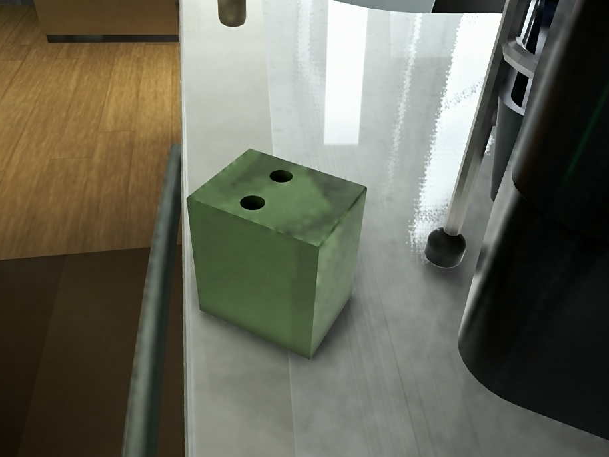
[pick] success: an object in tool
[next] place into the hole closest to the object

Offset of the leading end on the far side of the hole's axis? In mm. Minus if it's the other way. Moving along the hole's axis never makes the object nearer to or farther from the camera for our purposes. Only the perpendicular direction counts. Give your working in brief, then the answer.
Leading end at (232, 24), hole at (252, 202)
Gap along the axis ≈ 45.5 mm
Pushed straight in, it lands at (239, 198)
Its miss has a component of 4.2 px further from the camera
Scale that way ≈ 2.2 px/mm
Offset = 4.2 / 2.2 = 1.9 mm
Final answer: +1.9
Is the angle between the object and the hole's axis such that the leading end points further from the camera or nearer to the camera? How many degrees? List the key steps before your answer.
If it were straight, the object would be seen about 72° from end-on
It's seen about 72° from end-on
Its rear end leans 72 - 72 = 0°
Final answer: 0°
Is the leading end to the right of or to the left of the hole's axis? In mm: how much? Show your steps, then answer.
Leading end at (232, 24), hole at (252, 202)
Gap along the axis ≈ 45.5 mm
Pushed straight in, it lands at (239, 198)
Its miss has a component of 12.8 px to the left
Scale that way ≈ 3.78 px/mm
Offset = 12.8 / 3.78 = 3.4 mm
Final answer: 3.4 mm left
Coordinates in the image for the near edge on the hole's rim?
(253, 210)
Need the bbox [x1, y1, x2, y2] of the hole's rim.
[240, 195, 265, 210]
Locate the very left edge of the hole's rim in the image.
(240, 203)
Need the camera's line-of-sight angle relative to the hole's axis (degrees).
54
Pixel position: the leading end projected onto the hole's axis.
(249, 27)
